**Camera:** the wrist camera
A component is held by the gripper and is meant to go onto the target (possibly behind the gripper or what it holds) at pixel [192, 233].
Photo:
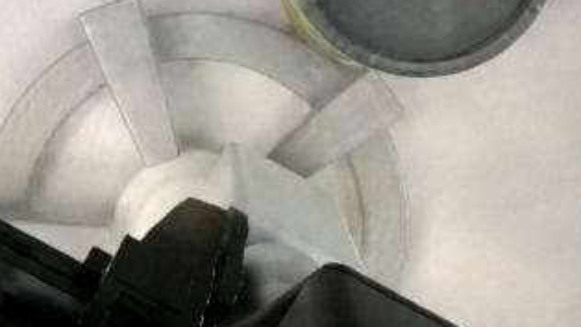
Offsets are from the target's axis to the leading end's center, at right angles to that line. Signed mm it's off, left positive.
-18 mm
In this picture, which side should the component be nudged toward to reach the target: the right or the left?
It should be nudged toward the left.
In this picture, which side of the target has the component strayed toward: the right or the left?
It has strayed toward the right.
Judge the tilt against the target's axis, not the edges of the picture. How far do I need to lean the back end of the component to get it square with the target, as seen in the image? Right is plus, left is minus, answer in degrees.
-2°
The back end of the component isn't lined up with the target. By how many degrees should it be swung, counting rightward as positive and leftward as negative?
-2°
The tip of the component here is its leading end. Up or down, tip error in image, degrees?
Up 4°
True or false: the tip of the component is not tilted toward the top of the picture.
False
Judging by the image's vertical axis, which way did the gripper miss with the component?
Up
